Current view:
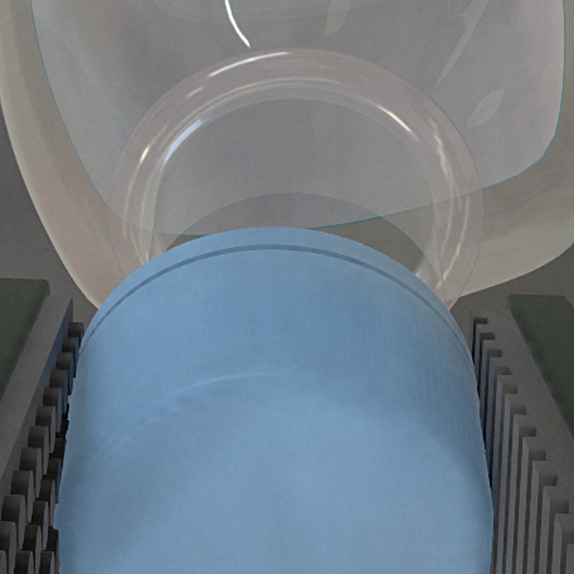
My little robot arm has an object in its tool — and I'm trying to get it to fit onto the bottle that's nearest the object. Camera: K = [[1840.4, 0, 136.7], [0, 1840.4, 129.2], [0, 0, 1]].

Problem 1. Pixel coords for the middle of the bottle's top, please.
(294, 224)
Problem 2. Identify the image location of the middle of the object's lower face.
(273, 396)
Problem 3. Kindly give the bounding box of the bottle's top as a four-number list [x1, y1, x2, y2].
[107, 53, 484, 380]
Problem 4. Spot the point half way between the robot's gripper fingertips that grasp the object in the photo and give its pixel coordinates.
(272, 440)
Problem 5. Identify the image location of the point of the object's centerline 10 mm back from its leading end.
(272, 477)
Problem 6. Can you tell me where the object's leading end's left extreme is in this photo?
(72, 392)
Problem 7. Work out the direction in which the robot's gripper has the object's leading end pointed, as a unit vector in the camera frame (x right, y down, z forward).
[0.07, -0.47, 0.88]
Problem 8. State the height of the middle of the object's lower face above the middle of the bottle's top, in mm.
24.4
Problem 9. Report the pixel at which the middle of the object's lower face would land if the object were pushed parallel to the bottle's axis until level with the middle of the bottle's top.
(276, 240)
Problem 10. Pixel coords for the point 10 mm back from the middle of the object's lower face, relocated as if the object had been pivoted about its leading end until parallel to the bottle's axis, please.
(271, 475)
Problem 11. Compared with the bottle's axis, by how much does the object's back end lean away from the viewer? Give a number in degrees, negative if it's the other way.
1.2
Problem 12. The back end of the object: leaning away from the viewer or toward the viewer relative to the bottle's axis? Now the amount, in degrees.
1.2 degrees away
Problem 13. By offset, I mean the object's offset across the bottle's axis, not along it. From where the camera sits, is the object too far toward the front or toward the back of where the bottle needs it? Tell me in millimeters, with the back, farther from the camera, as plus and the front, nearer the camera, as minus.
+1.7 mm
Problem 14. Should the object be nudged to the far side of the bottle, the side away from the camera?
No
